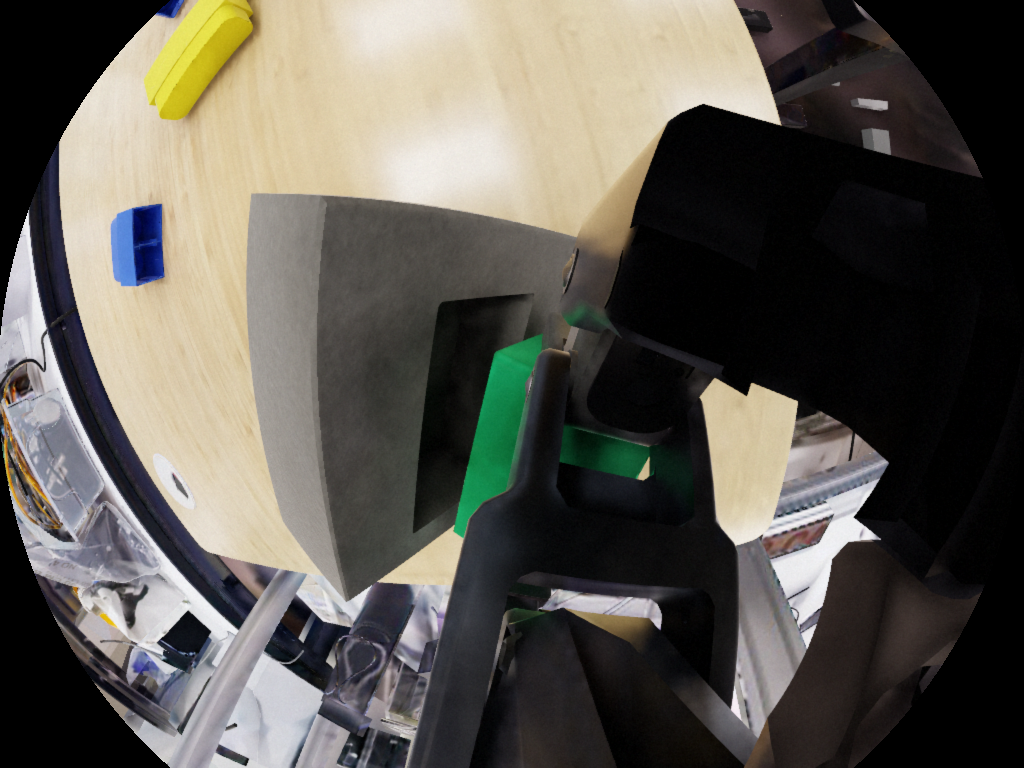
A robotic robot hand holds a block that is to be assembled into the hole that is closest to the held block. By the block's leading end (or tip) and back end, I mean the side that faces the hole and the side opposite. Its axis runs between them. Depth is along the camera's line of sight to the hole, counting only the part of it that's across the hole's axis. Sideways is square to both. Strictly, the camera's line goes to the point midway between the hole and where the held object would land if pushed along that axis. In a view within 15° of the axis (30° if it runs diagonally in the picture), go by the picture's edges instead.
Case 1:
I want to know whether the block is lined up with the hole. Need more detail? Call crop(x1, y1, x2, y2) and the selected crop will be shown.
crop(290, 220, 720, 650)
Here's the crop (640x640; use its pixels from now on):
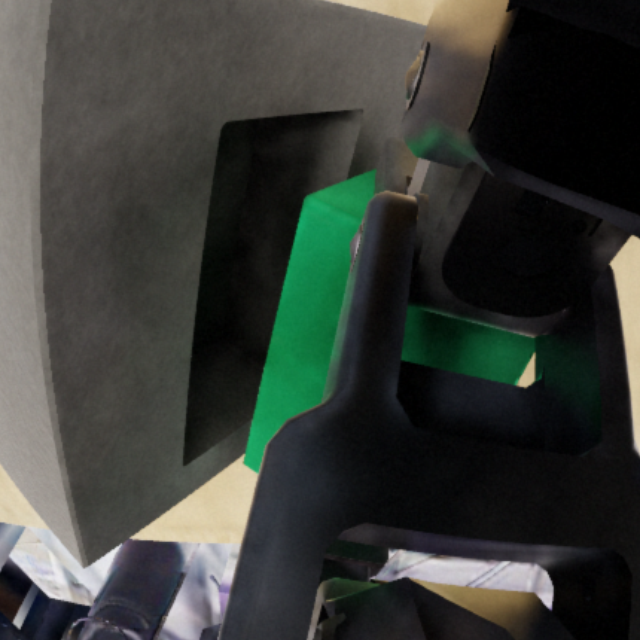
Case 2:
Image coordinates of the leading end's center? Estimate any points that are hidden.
[311, 323]
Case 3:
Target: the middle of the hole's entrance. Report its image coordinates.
[267, 298]
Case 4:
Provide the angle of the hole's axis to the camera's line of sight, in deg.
62
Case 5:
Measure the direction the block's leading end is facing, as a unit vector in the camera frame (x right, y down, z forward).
[-0.84, -0.41, 0.36]
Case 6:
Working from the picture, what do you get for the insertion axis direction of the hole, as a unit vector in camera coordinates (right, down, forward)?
[-0.80, -0.42, 0.43]
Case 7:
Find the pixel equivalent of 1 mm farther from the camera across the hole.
2.7
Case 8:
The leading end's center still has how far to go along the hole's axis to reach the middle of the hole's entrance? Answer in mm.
4 mm
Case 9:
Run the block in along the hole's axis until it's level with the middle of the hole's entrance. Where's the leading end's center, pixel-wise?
[295, 313]
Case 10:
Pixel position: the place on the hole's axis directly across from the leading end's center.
[284, 308]
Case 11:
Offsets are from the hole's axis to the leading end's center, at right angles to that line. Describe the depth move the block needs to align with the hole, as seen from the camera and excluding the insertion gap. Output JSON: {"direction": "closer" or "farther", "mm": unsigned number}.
{"direction": "closer", "mm": 14}
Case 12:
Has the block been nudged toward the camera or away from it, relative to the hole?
Away from it
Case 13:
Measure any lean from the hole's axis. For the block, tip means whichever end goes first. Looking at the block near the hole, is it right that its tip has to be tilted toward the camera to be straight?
No
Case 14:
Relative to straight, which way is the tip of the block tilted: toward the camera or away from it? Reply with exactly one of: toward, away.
toward
